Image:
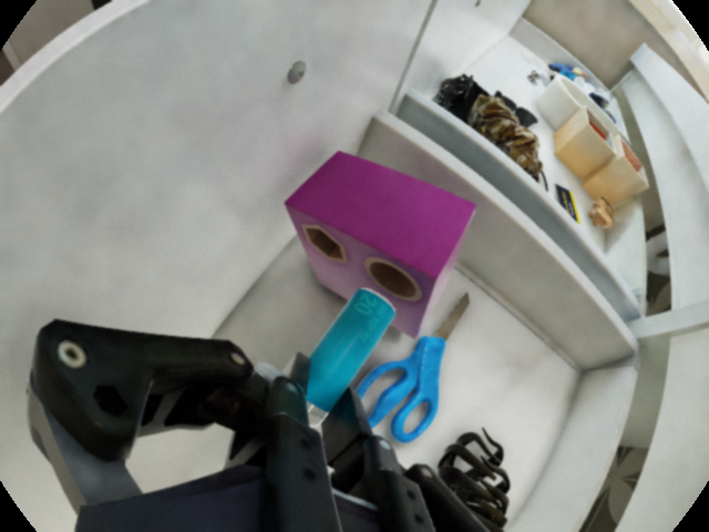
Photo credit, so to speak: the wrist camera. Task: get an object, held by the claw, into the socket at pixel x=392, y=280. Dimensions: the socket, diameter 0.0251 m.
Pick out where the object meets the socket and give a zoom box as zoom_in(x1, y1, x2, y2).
zoom_in(280, 260, 460, 440)
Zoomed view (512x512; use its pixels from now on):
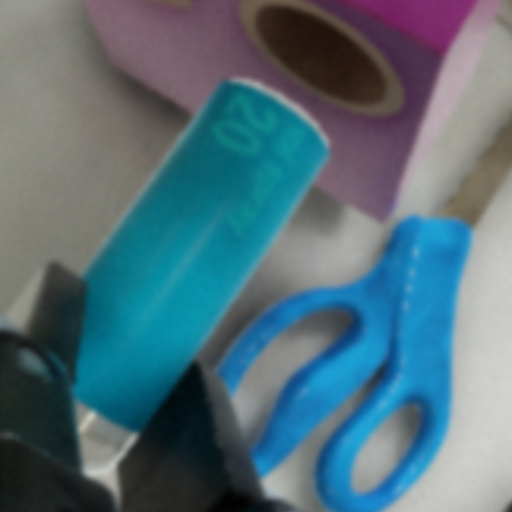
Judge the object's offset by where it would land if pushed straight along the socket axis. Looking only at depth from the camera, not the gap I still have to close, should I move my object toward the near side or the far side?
Toward the near side.
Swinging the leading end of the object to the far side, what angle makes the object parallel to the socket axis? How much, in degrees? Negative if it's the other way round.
0.7
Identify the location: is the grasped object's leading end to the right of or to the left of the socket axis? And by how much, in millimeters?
left, 0.4 mm
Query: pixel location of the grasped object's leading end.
(278, 112)
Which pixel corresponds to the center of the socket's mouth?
(319, 56)
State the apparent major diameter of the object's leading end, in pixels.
124 px
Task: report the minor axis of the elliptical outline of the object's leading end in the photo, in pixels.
38 px
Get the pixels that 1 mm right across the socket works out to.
6.2
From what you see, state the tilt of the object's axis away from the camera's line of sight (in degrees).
72.3 degrees
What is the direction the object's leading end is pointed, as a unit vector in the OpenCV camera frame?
[0.56, -0.75, 0.35]
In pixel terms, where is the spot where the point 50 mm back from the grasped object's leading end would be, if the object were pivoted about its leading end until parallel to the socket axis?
(112, 348)
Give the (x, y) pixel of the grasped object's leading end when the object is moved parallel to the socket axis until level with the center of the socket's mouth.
(298, 84)
